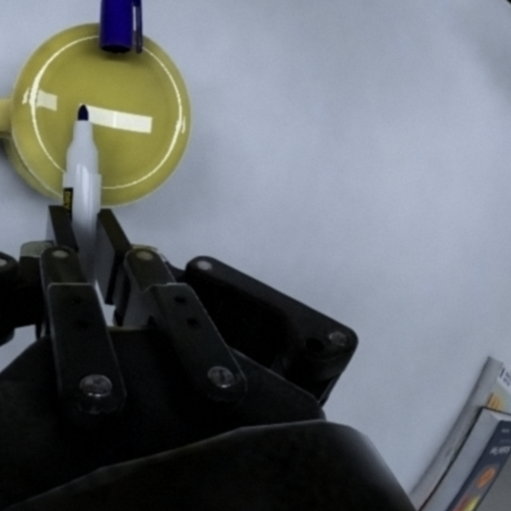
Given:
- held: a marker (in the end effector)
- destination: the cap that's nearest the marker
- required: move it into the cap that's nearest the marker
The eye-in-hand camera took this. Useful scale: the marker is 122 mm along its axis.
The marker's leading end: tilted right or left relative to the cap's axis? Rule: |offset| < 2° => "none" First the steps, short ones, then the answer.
Leading end at [83, 104]
50 mm back along its center line: [80, 229]
If it were straight, that would be at [73, 227]
The difference has a component of 7.6 px right
At about 2.49 px/mm, that's 7.6 / 2.49 = 3.1 mm
Its back end leans asin(3.1 / 50) = 4° that way, so its leading end points left
Answer: left

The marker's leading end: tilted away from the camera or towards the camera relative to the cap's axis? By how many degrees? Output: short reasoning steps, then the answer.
If it were straight, the marker would be seen about 82° from end-on
It's seen about 75° from end-on
Its back end leans 82 - 75 = 7° towards the camera, so its leading end points away from the camera
Answer: away, 7°

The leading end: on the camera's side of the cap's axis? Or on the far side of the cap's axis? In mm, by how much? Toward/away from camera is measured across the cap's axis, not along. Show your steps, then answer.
Leading end at [83, 104], cap at [115, 48]
Gap along the axis ≈ 28.5 mm
Pushed straight in, it lands at [86, 36]
Its miss has a component of 10.1 px towards the camera
Scale that way ≈ 0.66 px/mm
Offset = 10.1 / 0.66 = 15.3 mm
Answer: camera's side, 15.3 mm

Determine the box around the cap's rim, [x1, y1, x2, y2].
[101, 44, 130, 52]

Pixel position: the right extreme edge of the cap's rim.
[130, 50]

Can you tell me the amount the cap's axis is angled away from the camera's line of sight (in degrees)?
74°

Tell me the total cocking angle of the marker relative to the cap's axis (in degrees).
7°

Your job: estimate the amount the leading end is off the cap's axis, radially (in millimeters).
19.9 mm
